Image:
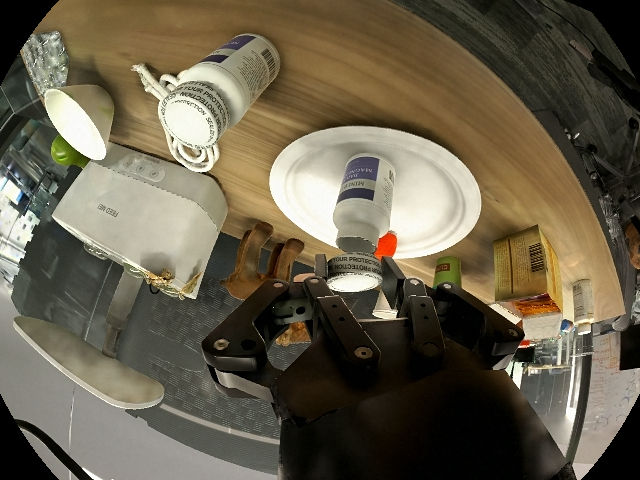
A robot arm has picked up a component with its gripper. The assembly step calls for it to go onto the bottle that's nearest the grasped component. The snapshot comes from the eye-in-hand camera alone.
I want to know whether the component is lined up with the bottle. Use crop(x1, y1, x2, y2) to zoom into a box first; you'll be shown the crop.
crop(300, 220, 400, 320)
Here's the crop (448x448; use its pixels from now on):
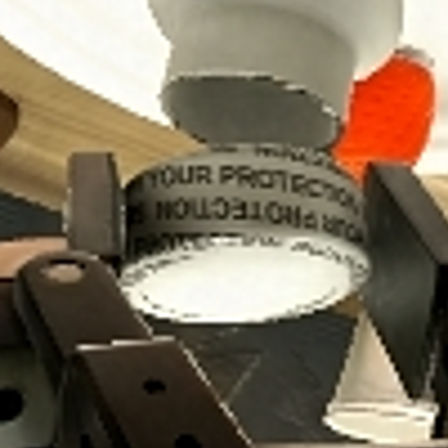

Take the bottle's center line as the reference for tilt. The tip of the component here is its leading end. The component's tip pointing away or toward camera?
away

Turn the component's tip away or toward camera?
toward

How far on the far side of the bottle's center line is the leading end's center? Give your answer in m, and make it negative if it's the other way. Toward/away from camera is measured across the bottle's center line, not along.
-0.004

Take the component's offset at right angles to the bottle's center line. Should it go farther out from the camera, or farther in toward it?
Farther out from the camera, 4 mm.

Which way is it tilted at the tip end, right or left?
left

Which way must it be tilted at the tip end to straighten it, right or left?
right

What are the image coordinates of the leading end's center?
x=236, y=195

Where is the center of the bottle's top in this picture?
x=250, y=119

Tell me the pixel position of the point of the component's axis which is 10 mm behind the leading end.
x=240, y=254

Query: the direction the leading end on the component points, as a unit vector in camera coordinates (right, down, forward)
[0.00, -0.87, 0.50]

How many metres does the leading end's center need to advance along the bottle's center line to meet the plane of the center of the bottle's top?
0.016 m

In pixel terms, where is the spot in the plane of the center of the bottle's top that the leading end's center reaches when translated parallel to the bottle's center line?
x=255, y=109

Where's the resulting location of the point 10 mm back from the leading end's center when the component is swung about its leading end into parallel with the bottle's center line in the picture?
x=223, y=254
